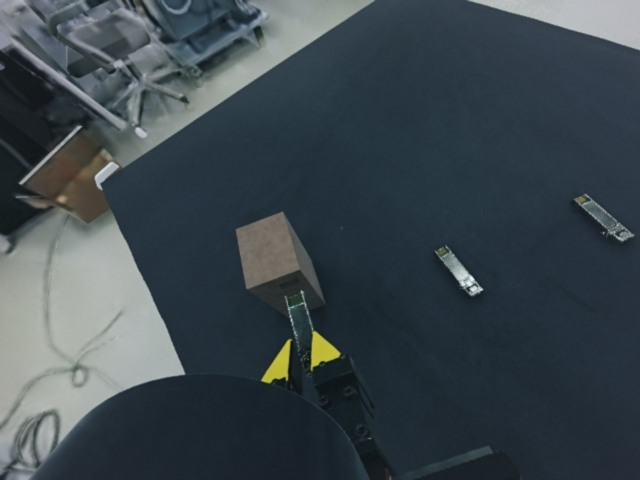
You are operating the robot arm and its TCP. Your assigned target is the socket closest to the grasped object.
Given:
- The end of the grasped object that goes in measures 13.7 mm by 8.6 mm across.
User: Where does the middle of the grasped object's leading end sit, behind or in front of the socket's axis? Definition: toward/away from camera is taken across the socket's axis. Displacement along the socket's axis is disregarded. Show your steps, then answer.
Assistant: Leading end at (294, 294), socket at (289, 283)
Gap along the axis ≈ 12.9 mm
Pushed straight in, it lands at (290, 279)
Its miss has a component of 4.0 px toward the viewer
Scale that way ≈ 0.5 px/mm
Offset = 4.0 / 0.5 = 8.0 mm
Final answer: In front
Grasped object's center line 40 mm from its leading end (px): (309, 347)
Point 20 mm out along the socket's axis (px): (296, 307)
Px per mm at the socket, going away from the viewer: 0.5
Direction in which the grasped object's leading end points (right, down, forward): [-0.29, -0.80, 0.53]
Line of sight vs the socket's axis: 67 deg
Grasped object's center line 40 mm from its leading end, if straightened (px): (309, 348)
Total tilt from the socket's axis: 3 deg
